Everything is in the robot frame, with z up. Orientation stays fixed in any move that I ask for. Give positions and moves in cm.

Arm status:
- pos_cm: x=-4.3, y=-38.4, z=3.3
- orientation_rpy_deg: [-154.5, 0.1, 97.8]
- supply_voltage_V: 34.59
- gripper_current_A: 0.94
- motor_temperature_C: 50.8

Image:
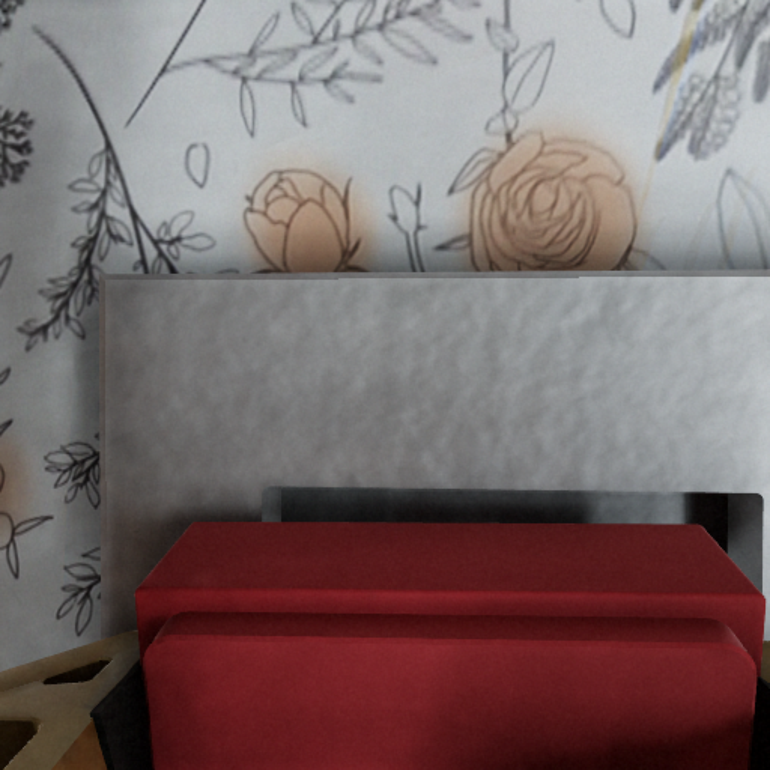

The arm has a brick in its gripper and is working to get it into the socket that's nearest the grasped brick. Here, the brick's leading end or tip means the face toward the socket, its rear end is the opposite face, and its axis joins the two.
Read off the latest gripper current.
0.94 A

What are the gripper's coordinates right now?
x=-4.3, y=-38.4, z=3.3
